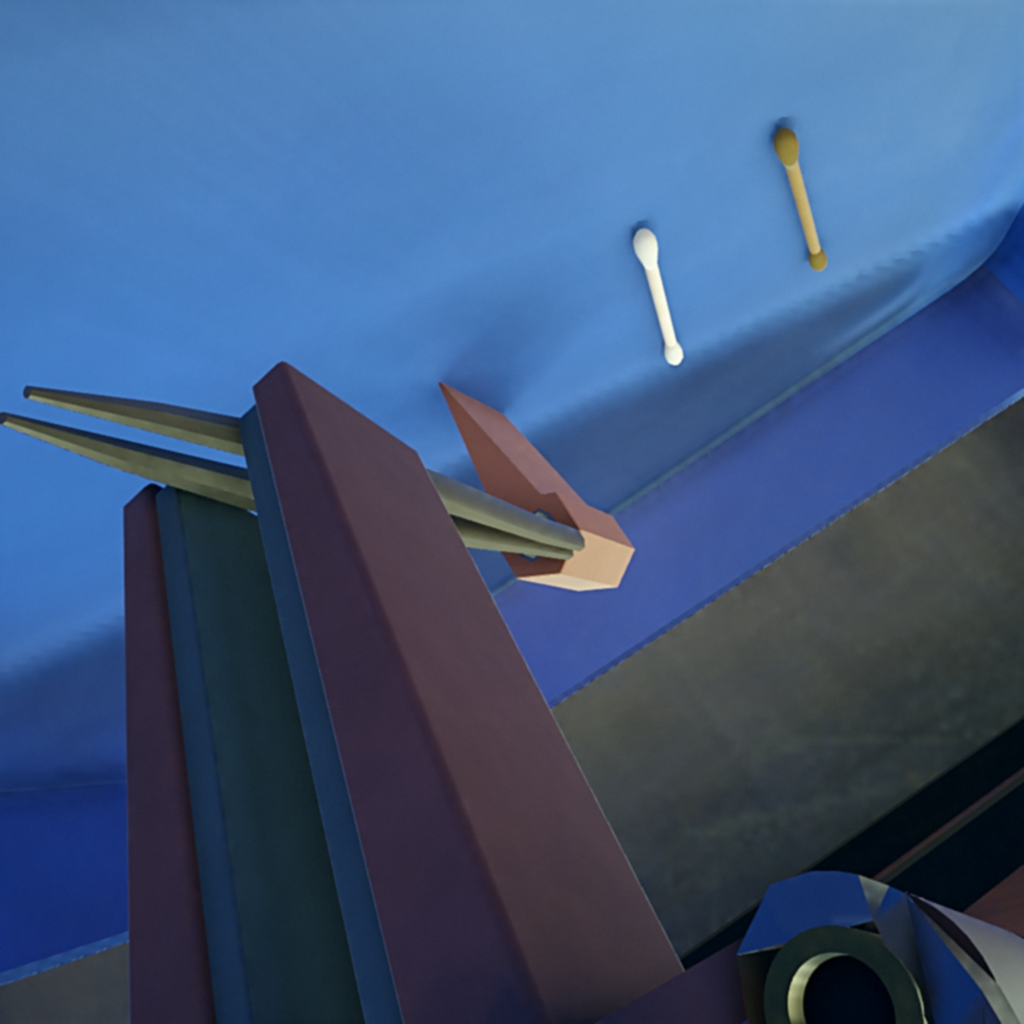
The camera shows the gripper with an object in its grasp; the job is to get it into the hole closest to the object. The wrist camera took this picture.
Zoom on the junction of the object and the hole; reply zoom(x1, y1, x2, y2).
zoom(500, 450, 690, 640)
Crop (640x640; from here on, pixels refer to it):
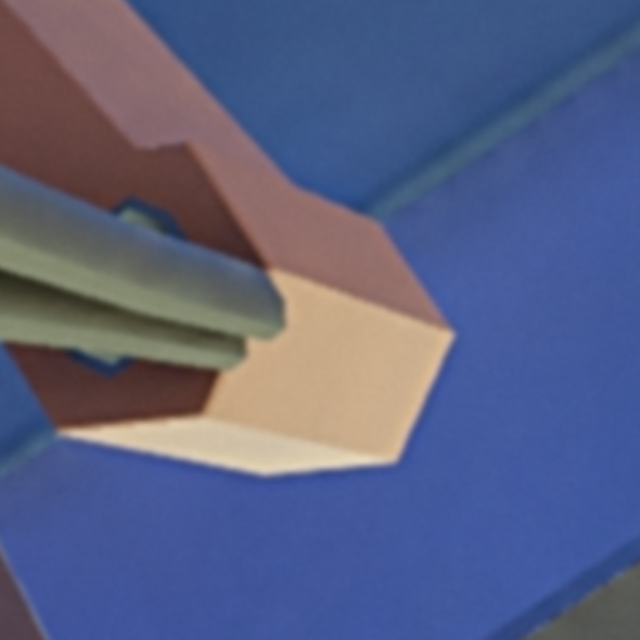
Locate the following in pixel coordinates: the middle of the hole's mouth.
[120, 286]
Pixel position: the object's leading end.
[236, 316]
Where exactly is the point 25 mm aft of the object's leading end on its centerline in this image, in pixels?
[54, 271]
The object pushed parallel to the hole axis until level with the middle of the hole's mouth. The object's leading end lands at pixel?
[246, 319]
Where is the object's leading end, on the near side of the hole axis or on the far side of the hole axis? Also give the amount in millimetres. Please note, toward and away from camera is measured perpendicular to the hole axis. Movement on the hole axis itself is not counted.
near side, 8.2 mm
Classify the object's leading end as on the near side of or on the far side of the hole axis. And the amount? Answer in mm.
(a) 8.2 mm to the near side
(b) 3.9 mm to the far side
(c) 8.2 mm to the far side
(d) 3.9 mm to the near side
a
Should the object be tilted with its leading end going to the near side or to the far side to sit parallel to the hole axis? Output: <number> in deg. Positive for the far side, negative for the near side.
-1
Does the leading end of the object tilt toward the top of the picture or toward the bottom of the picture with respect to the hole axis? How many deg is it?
up, 1°
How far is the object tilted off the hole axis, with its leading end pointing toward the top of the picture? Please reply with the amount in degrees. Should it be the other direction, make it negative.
1
